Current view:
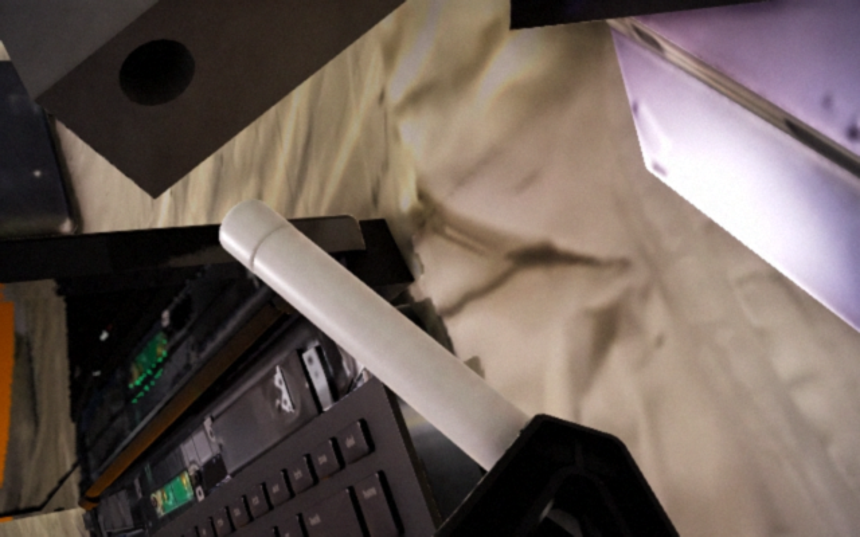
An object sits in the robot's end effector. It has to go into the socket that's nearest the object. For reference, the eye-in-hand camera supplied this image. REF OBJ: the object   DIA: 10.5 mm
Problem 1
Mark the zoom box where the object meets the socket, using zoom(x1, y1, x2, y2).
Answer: zoom(20, 10, 470, 460)
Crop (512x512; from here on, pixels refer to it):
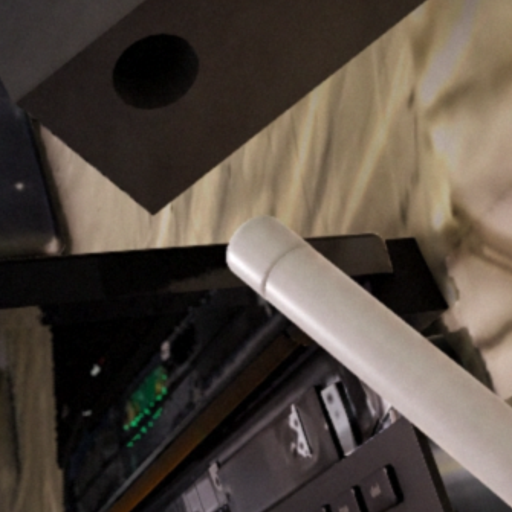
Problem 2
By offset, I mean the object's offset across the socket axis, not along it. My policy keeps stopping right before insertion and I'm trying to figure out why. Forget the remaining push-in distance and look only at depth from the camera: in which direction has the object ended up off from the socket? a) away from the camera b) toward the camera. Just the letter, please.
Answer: a
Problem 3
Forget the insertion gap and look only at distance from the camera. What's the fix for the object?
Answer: Move it toward the camera.
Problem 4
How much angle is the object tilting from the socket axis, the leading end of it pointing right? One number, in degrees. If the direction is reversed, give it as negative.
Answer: -15
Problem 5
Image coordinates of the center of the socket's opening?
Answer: x=156, y=72
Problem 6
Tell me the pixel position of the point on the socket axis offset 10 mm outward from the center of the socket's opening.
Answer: x=179, y=107
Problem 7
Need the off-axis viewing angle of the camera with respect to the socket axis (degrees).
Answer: 40°
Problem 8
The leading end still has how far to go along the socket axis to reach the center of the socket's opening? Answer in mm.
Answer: 36 mm
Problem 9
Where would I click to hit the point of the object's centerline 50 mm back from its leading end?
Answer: x=489, y=438
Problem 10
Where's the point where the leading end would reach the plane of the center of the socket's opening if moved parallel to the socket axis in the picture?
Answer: x=162, y=105
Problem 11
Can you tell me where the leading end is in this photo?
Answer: x=247, y=239
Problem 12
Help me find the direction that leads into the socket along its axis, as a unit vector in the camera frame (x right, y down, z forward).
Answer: [-0.51, -0.67, 0.54]
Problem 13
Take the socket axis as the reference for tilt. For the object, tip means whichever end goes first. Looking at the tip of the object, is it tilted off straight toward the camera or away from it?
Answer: Toward
